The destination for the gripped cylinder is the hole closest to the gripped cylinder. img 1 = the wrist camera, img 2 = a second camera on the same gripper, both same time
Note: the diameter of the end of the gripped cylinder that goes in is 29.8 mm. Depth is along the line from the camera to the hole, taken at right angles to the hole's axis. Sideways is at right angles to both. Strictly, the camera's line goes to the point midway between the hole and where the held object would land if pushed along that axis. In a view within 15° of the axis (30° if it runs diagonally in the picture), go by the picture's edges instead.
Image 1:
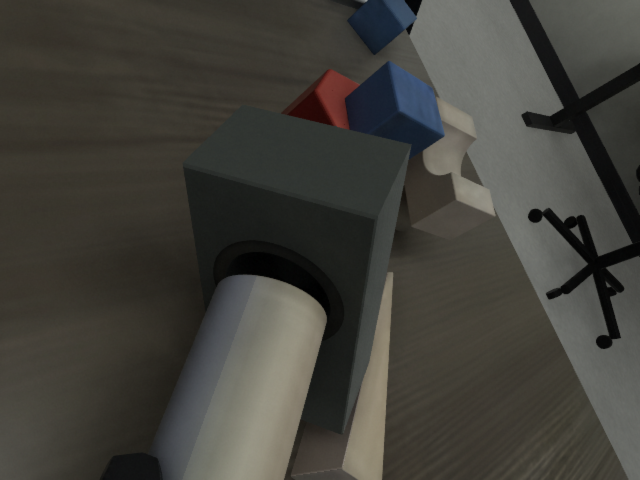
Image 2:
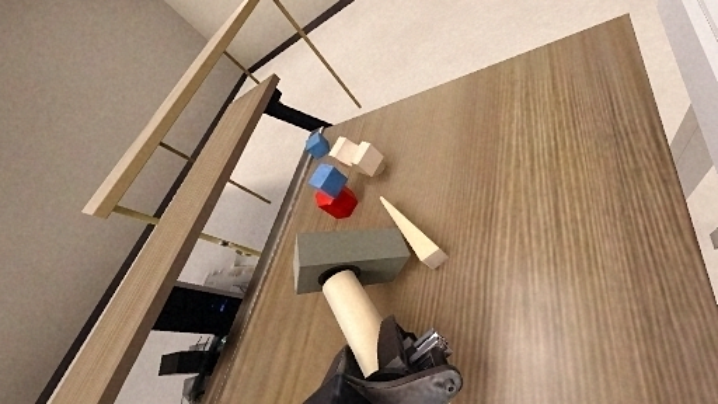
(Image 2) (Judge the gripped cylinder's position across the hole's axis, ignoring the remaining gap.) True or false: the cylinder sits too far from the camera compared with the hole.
False
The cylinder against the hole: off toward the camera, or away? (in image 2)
toward the camera
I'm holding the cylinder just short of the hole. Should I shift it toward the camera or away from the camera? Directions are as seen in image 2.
I should shift it away from the camera.
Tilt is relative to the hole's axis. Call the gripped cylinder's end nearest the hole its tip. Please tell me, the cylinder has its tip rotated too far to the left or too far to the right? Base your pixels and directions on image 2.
Too far to the left.
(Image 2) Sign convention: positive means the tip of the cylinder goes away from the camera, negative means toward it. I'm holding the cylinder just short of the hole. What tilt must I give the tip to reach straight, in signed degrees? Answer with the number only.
-2
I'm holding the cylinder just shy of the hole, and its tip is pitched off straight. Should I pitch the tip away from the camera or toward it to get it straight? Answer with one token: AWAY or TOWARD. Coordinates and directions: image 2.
TOWARD
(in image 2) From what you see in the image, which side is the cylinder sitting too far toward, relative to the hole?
The left
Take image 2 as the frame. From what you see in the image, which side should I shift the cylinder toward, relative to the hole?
The right
